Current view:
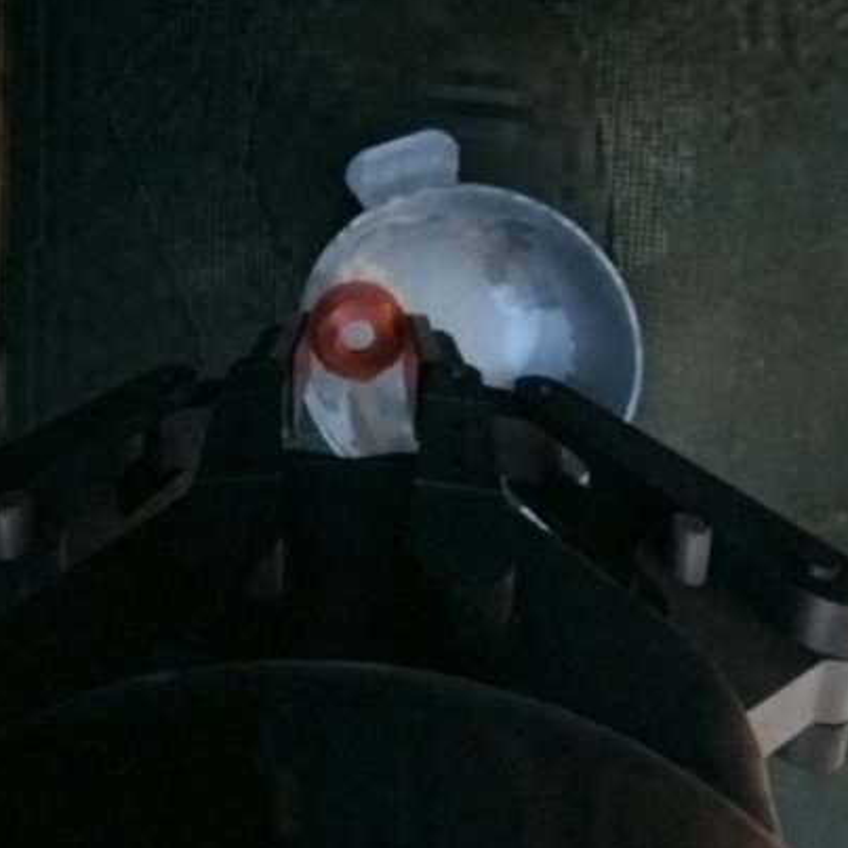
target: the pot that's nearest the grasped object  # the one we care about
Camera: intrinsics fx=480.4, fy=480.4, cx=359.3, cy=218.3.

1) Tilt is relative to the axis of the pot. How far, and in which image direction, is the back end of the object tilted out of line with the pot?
10° to the right

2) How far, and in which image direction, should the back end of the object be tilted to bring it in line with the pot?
10° to the left
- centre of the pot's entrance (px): (456, 353)
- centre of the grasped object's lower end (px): (357, 330)
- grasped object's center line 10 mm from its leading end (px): (357, 338)
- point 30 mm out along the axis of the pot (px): (457, 388)
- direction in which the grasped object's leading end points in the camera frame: [0.01, -0.03, 1.00]
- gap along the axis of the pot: 9 mm
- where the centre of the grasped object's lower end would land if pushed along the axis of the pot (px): (362, 323)
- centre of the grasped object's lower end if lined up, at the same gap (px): (456, 362)
